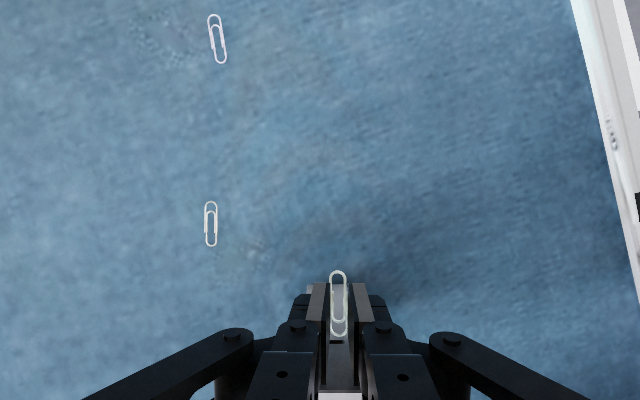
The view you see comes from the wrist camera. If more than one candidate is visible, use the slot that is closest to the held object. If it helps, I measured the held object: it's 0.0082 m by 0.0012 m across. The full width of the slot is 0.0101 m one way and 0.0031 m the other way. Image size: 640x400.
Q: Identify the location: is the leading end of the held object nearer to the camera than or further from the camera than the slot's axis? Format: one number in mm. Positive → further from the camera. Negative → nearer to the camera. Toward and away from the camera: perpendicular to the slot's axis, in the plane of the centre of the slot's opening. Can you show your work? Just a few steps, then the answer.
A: Leading end at [338, 336], slot at [330, 342]
Gap along the axis ≈ 2.4 mm
Pushed straight in, it lands at [338, 341]
Its miss has a component of 0.1 px further from the camera
Scale that way ≈ 1.13 px/mm
Offset = 0.1 / 1.13 = 0.1 mm
Answer: 0.1
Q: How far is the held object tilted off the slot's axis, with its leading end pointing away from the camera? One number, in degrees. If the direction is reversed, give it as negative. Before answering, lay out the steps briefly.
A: Leading end at [338, 336]
20 mm back along its center line: [338, 290]
If it were straight, that would be at [338, 290]
The difference has a component of 0.3 px nearer to the camera
At about 0.81 px/mm, that's 0.3 / 0.81 = 0.4 mm
Its back end leans asin(0.4 / 20) = 1° that way, so its leading end points further from the camera
Answer: 1
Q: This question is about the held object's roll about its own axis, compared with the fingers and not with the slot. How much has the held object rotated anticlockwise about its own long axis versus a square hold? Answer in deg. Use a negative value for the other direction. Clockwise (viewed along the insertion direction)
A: -6
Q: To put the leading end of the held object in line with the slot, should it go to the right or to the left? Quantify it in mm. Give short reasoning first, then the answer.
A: Leading end at [338, 336], slot at [330, 342]
Gap along the axis ≈ 2.4 mm
Pushed straight in, it lands at [338, 341]
Its miss has a component of 7.9 px to the right
Scale that way ≈ 2.37 px/mm
Offset = 7.9 / 2.37 = 3.3 mm
Answer: left, 3.3 mm
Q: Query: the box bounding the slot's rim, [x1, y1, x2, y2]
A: [318, 340, 342, 343]
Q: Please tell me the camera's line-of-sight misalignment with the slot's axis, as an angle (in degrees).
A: 64°
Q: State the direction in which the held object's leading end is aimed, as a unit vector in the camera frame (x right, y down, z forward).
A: [0.00, 0.99, 0.11]
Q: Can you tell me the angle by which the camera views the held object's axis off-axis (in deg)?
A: 63°
